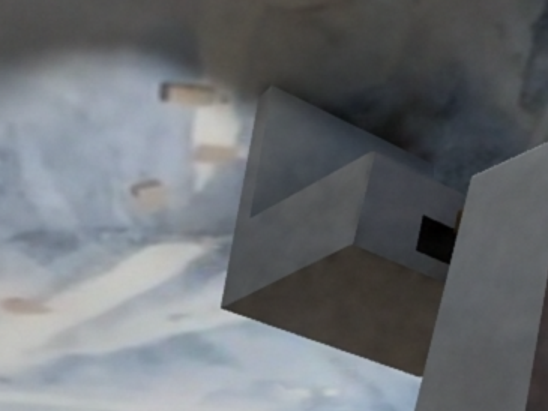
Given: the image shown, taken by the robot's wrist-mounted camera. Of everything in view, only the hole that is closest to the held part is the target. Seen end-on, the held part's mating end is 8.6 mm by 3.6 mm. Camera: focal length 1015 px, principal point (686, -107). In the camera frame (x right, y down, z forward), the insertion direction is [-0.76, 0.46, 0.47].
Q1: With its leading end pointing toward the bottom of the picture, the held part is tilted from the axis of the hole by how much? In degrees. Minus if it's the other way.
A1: -0.8
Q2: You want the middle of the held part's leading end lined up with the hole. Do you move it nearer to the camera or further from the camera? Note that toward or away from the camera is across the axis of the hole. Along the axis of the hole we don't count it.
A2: nearer
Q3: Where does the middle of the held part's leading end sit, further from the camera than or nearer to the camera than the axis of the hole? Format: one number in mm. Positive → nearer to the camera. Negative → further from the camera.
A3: -3.1
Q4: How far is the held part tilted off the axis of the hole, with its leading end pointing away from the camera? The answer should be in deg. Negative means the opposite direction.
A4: 0.5
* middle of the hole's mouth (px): (447, 244)
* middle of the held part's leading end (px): (474, 232)
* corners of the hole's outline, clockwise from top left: (422, 214), (477, 239), (472, 274), (415, 250)
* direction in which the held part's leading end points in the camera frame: [-0.76, 0.44, 0.48]
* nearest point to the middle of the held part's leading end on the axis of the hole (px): (459, 239)
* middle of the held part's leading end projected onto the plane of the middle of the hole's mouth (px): (462, 237)
